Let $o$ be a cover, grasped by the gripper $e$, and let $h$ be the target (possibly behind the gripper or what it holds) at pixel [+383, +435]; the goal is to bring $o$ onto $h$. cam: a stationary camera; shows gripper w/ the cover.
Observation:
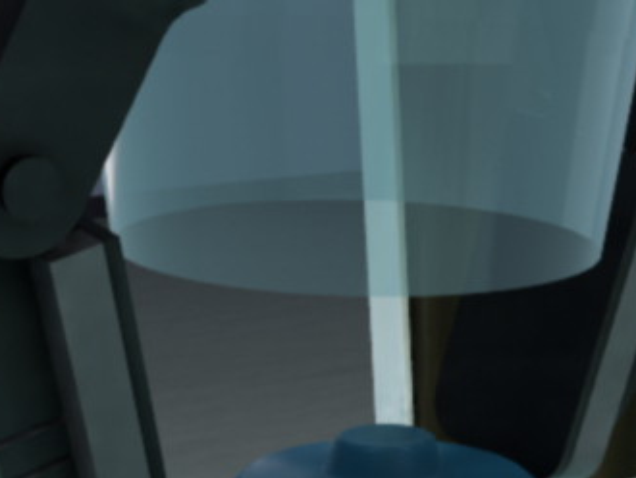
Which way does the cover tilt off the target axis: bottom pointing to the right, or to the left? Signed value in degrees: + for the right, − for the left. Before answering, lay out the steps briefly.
Bottom at (356, 242)
20 mm back along its center line: (361, 29)
If it were straight, that would be at (355, 29)
The difference has a component of 6.5 px to the right
At about 10.64 px/mm, that's 6.5 / 10.64 = 0.6 mm
Its rear end leans asin(0.6 / 20) = 2° that way, so its bottom points to the left
=> -2

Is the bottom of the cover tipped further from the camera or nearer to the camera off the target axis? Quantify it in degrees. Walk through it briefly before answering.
If it were straight, the cover would be seen about 81° from end-on
It's seen about 79° from end-on
Its rear end leans 81 - 79 = 2° nearer to the camera, so its bottom points further from the camera
=> 2° further

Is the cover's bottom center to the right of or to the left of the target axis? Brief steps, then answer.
Bottom at (356, 242), target at (383, 435)
Gap along the axis ≈ 19.6 mm
Pushed straight on, it lands at (357, 434)
Its miss has a component of 26.4 px to the left
Scale that way ≈ 9.82 px/mm
Offset = 26.4 / 9.82 = 2.7 mm
=> left

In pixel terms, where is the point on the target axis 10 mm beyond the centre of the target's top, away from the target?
(383, 338)

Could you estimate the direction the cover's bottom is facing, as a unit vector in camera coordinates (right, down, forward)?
[-0.02, 0.93, 0.37]

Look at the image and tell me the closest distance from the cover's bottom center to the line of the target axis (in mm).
2.7
